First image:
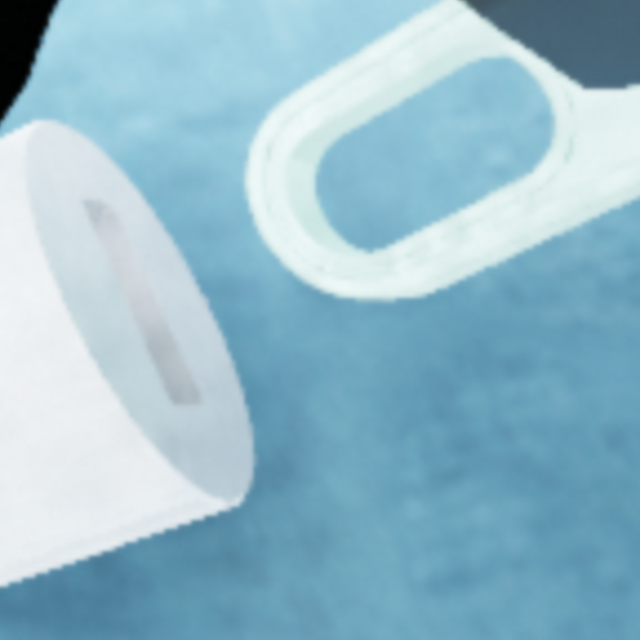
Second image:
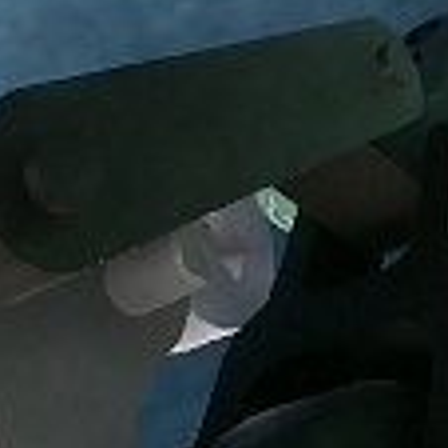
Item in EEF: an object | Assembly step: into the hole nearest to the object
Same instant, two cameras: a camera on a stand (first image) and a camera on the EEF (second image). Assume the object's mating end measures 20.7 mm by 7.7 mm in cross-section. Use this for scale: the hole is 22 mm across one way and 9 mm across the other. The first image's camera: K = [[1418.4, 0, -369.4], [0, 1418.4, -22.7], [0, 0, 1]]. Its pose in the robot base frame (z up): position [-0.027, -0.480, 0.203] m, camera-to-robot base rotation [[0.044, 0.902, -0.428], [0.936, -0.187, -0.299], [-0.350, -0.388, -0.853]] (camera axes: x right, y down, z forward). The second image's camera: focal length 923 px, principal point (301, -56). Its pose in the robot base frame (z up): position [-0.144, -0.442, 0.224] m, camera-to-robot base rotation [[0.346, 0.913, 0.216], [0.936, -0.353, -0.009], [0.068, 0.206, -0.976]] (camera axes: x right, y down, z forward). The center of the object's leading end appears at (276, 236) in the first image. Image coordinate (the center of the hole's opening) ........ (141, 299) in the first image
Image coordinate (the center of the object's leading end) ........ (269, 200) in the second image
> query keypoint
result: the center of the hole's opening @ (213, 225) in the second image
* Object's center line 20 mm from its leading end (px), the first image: (467, 133)
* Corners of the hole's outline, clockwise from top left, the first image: (79, 196), (113, 205), (205, 405), (172, 405)
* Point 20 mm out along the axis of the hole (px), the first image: (328, 218)
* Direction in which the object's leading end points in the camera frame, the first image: [-0.59, 0.56, 0.58]
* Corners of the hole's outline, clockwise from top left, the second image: (190, 171), (249, 250), (237, 280), (175, 199)
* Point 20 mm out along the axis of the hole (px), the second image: (291, 193)
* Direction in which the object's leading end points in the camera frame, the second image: [-0.73, 0.40, 0.55]
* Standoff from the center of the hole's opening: 14.9 mm
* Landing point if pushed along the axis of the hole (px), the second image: (212, 224)
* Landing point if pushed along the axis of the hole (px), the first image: (139, 296)
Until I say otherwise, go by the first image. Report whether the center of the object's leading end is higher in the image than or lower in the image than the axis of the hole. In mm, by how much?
Higher, 0.4 mm
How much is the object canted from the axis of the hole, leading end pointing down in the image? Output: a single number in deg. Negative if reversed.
+4.2
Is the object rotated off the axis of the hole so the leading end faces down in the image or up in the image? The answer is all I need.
Down
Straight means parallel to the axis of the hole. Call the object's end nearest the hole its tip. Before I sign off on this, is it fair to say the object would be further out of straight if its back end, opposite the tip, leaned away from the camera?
No
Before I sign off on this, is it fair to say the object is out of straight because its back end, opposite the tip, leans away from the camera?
No
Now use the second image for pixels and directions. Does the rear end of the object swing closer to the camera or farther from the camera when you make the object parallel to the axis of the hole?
Farther
